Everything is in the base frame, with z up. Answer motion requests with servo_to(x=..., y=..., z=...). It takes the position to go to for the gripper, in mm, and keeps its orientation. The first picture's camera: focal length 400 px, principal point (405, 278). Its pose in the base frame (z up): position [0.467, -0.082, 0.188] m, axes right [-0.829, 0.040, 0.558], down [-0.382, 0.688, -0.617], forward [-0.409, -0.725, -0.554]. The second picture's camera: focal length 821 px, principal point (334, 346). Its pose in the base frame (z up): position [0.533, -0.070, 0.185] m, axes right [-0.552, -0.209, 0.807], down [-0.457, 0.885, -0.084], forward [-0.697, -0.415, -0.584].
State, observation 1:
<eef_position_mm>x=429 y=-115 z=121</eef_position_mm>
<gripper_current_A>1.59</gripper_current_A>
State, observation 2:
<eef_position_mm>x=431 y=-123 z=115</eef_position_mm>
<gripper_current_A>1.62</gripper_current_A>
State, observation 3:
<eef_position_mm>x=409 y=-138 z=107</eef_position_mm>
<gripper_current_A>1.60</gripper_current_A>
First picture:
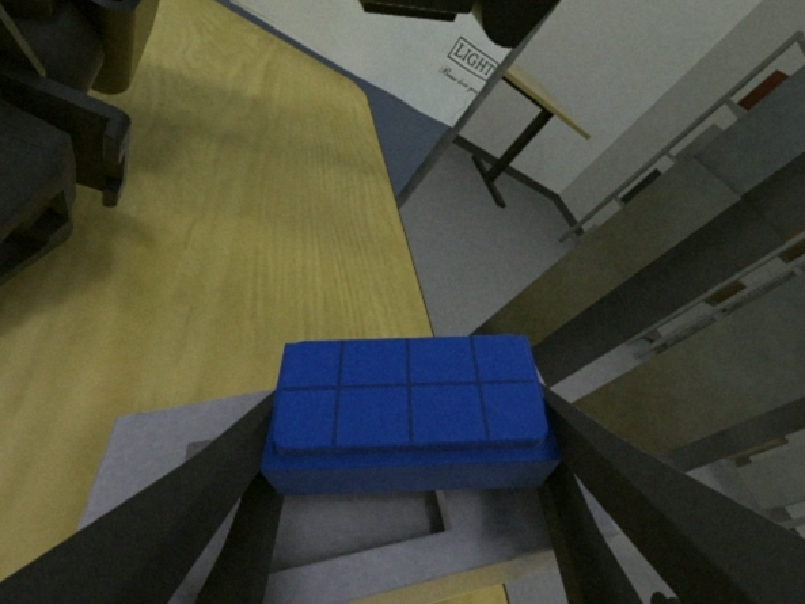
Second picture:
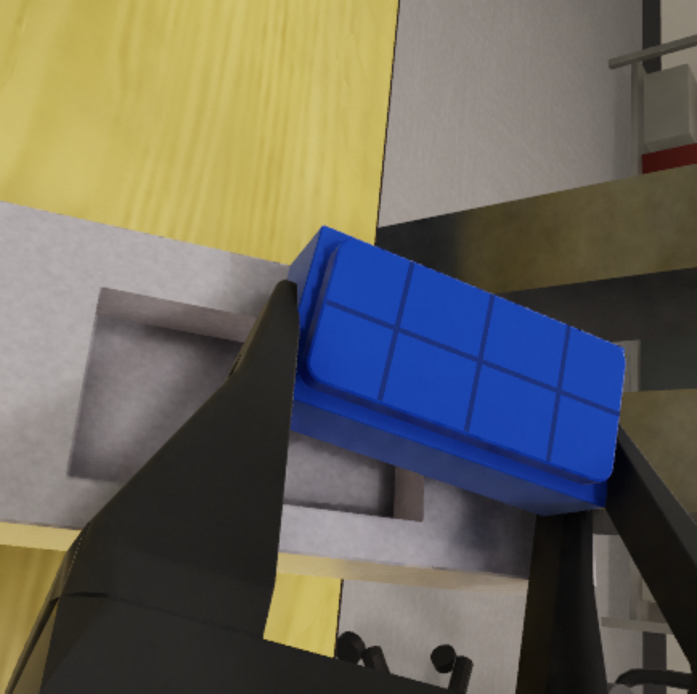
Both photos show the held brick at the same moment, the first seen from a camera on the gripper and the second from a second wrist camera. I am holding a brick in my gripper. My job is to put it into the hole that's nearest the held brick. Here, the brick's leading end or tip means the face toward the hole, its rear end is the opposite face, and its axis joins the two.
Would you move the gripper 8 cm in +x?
servo_to(x=489, y=-138, z=107)
